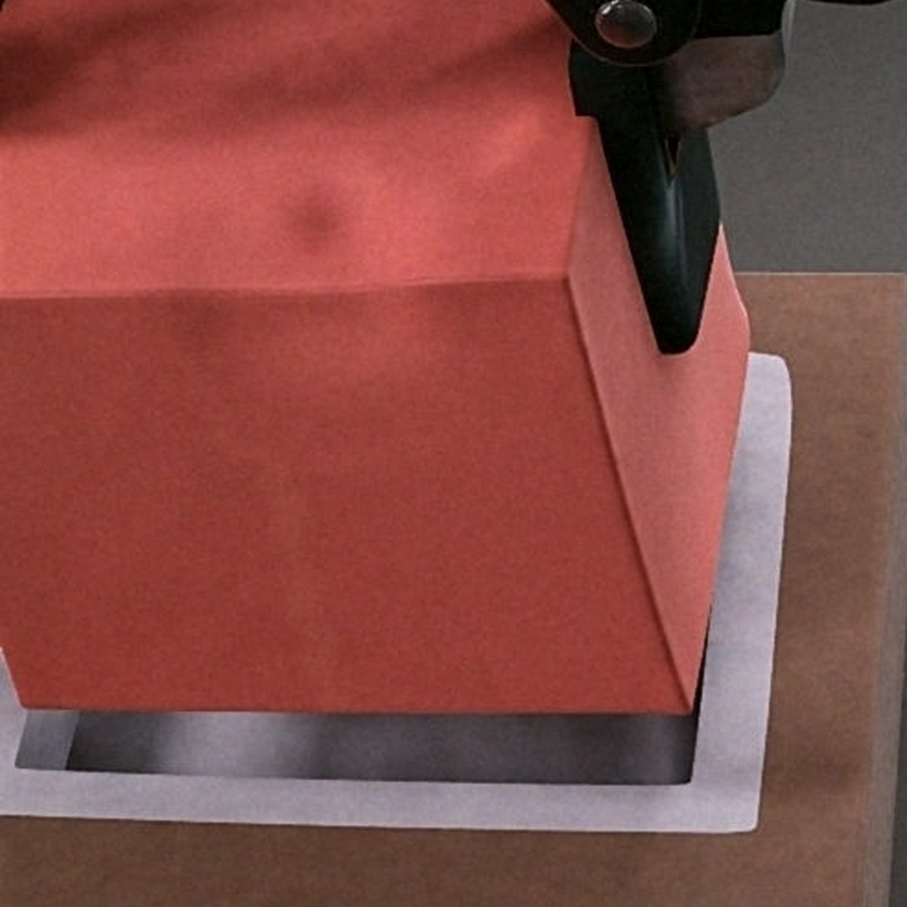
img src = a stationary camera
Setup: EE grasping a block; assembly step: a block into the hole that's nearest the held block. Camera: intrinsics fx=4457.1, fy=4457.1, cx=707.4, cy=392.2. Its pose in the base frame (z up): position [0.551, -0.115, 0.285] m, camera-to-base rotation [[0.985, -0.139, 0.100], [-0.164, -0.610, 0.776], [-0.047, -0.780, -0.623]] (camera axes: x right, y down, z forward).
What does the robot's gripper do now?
Swing the block's tail end 4° right, pivoting on its leading end. Roll it 3° counterclockwise, as seen from its tail end. Shift the block 2.3 mm left and 4.2 mm away from the camera. Then slide it straight in.

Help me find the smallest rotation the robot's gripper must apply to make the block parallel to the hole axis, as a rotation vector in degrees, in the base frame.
[-1, 5, 0]

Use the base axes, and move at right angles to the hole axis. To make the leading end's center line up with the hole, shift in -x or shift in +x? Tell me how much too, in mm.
-x, 2.1 mm

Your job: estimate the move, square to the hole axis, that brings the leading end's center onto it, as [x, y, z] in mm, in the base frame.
[-2.1, 4.3, 0.0]

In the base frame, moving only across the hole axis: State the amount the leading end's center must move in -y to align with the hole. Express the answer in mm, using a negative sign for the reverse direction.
-4.3

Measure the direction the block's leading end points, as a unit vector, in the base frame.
[0.08, 0.02, -1.00]

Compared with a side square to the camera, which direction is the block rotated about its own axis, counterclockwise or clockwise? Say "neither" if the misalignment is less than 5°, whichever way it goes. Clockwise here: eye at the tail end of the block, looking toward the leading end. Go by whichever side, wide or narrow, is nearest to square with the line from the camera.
Clockwise
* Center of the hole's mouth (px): (390, 569)
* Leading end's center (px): (405, 504)
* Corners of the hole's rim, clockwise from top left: (124, 375), (737, 382), (691, 787), (10, 774)
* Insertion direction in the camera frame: [0.05, 0.78, 0.62]
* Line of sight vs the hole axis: 50°
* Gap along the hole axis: 11.7 mm
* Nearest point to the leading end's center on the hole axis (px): (380, 480)
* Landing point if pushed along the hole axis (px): (416, 593)
